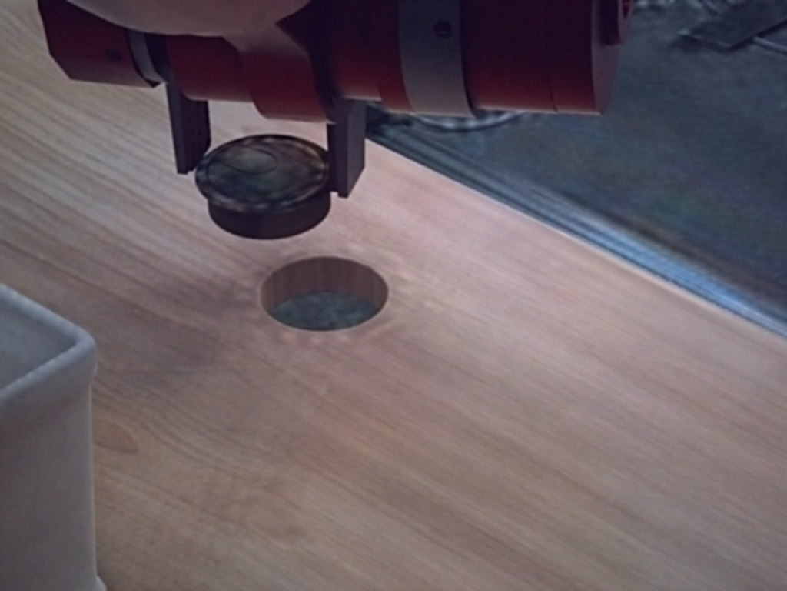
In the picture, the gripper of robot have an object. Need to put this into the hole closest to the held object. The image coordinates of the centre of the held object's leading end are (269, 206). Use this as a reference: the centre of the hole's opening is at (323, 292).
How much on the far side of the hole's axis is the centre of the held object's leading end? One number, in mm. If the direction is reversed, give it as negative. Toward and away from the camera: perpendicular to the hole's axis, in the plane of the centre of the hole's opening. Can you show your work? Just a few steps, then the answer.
Leading end at (269, 206), hole at (323, 292)
Gap along the axis ≈ 31.7 mm
Pushed straight in, it lands at (272, 281)
Its miss has a component of 12.9 px away from the camera
Scale that way ≈ 1.65 px/mm
Offset = 12.9 / 1.65 = 7.8 mm
Answer: 7.8

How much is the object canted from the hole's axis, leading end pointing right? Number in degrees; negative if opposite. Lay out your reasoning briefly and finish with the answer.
Leading end at (269, 206)
10 mm back along its center line: (268, 181)
If it were straight, that would be at (268, 181)
The difference has a component of 0.3 px left
At about 2.93 px/mm, that's 0.3 / 2.93 = 0.1 mm
Its top leans asin(0.1 / 10) = 1° that way, so its leading end points right
Answer: 1
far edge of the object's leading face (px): (269, 172)
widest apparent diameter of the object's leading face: 123 px
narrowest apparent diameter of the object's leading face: 67 px
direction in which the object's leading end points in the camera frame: [0.02, 0.82, 0.58]
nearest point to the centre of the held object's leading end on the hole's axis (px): (321, 216)
